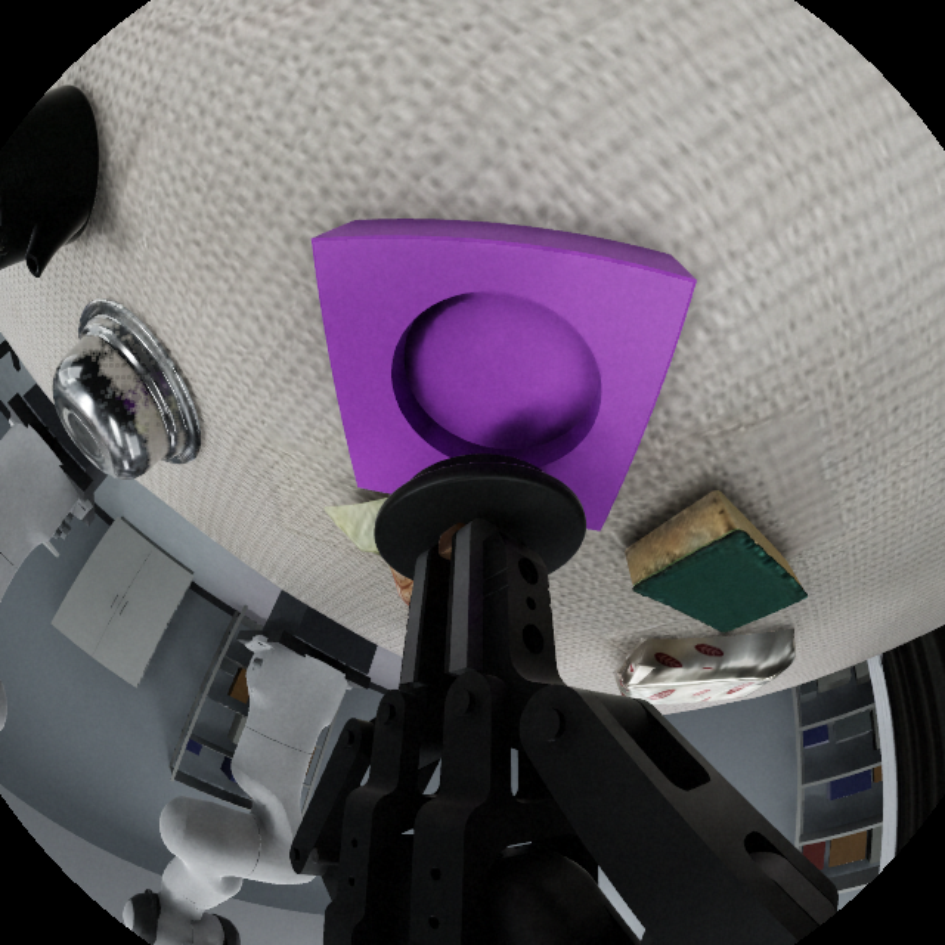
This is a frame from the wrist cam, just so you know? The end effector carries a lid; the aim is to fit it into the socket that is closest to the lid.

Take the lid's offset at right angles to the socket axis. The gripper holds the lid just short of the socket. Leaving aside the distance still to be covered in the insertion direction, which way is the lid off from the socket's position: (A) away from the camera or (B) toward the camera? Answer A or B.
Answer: A

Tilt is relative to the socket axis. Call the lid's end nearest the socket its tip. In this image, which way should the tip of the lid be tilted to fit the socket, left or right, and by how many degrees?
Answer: Right, 14 degrees

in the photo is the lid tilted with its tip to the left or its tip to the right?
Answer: left
